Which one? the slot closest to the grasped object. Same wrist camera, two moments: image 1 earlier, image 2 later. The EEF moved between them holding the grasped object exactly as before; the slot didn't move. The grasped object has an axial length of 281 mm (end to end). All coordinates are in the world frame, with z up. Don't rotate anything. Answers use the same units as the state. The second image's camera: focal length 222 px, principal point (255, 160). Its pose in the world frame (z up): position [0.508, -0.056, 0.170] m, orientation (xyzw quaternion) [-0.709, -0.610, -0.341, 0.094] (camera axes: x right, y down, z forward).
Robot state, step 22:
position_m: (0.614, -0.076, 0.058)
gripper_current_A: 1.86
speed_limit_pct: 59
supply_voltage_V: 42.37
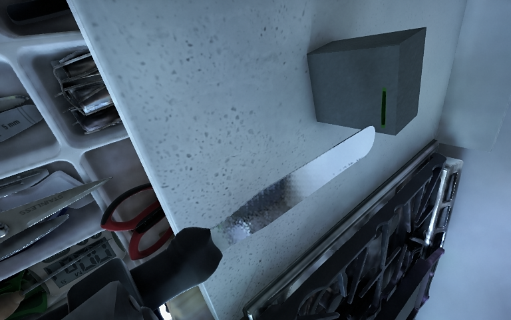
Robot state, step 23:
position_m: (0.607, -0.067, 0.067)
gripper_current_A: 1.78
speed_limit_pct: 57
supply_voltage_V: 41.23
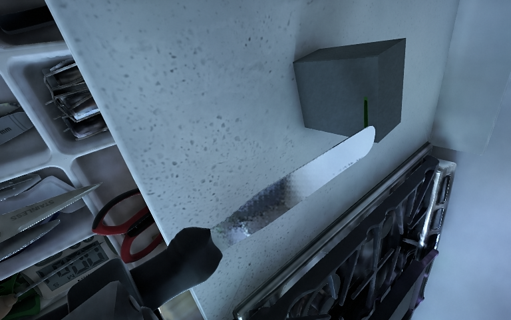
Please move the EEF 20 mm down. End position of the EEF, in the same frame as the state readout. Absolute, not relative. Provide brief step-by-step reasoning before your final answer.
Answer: Now at (0.607, -0.067, 0.067)
Move by (0.000, 0.000, -0.020)
x: 0.607 + 0.000 = 0.607
y: -0.067 + 0.000 = -0.067
z: 0.067 - 0.020 = 0.047
Answer: (0.607, -0.067, 0.047)
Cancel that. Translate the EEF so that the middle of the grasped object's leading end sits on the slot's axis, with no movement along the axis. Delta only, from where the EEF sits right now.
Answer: (-0.010, -0.003, -0.013)
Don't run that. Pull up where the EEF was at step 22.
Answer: (0.614, -0.076, 0.058)
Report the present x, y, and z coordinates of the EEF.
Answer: (0.607, -0.067, 0.067)
